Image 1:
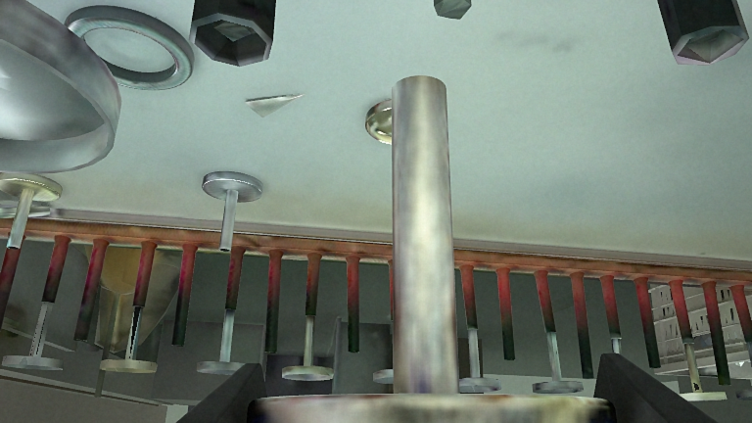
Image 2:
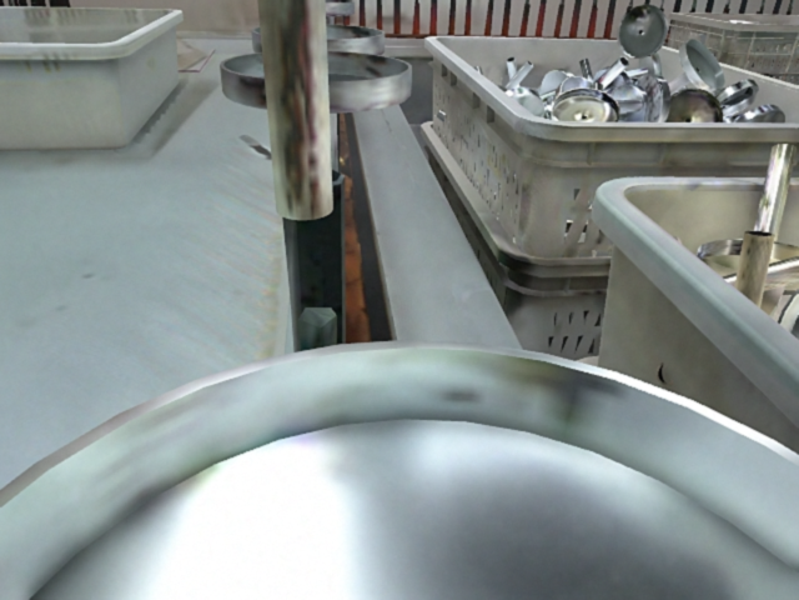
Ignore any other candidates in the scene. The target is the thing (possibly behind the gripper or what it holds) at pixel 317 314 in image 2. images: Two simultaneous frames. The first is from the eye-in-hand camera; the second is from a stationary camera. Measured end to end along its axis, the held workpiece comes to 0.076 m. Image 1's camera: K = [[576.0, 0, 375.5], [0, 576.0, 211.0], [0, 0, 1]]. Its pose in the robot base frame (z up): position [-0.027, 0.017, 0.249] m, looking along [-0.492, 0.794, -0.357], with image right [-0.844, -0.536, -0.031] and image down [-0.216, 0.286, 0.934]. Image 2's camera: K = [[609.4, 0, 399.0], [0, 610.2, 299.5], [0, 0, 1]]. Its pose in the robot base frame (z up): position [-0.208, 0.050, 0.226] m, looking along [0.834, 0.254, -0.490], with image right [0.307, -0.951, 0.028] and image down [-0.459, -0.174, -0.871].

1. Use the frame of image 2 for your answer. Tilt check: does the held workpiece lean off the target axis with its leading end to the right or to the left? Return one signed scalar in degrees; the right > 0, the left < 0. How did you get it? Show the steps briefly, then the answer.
Leading end at (304, 208)
30 mm back along its center line: (295, 64)
If it were straight, that would be at (297, 64)
The difference has a component of 1.8 px to the left
At about 5.19 px/mm, that's 1.8 / 5.19 = 0.3 mm
Its tail end leans asin(0.3 / 30) = 1° that way, so its leading end points to the right
Final answer: 1
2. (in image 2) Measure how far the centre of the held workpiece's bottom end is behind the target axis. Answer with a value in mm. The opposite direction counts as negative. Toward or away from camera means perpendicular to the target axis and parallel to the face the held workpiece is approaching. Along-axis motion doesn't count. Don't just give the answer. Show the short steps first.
Image 2: leading end at (304, 208), target at (317, 314)
Image 1: leading end at (418, 90), target at (452, 9)
Let g be the gap along the axis, d the offset away from image 2's camera, and s the offset to the right in image 2
s ≈ -1.6 mm
In image 2 it looks 23.2 mm out along the axis: 0.86 g + 0.51 d = 23.2
In image 1 it looks -7.9 mm across the axis (right is positive): -0.97 d + 0.24 s = -7.9
Solving: g = 22.4 mm, d = 7.7 mm
Final answer: 7.7
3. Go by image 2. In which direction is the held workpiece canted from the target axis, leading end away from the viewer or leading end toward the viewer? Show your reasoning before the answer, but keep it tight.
If it were straight, the held workpiece would be seen about 69° from end-on
It's seen about 68° from end-on
Its tail end leans 69 - 68 = 1° toward the viewer, so its leading end points away from the viewer
Final answer: Away
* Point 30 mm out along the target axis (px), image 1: (454, 120)
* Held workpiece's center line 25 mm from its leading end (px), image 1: (421, 193)
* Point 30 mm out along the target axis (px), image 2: (311, 186)
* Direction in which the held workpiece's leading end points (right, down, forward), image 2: [-0.02, 0.86, 0.52]
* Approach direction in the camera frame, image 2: [-0.03, 0.87, 0.49]
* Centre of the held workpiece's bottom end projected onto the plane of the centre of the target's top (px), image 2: (309, 297)
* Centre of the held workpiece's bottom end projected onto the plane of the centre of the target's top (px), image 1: (419, 10)
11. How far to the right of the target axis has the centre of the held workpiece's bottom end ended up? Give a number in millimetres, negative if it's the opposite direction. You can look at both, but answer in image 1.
-7.9
